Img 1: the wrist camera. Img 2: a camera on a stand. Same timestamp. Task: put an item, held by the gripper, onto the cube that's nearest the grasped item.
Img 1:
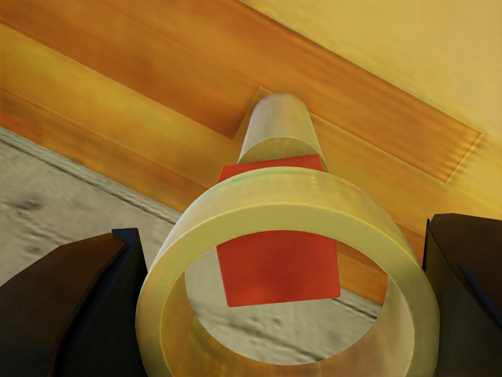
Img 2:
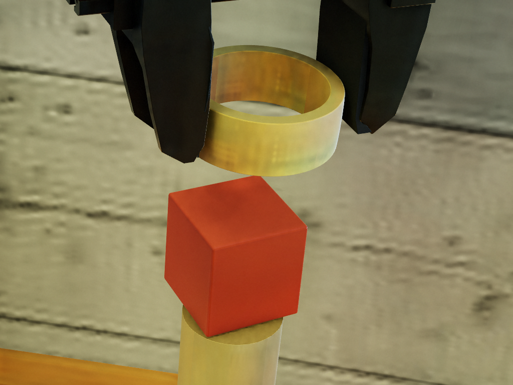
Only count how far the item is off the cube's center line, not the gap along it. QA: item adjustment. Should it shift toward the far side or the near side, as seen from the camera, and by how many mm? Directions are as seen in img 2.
Far side, 11.8 mm
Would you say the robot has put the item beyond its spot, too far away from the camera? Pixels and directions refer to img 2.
No
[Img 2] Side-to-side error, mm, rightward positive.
3.4 mm
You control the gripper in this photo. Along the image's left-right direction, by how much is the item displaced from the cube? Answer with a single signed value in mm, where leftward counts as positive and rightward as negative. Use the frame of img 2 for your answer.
-3.4 mm
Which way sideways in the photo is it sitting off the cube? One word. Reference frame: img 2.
right
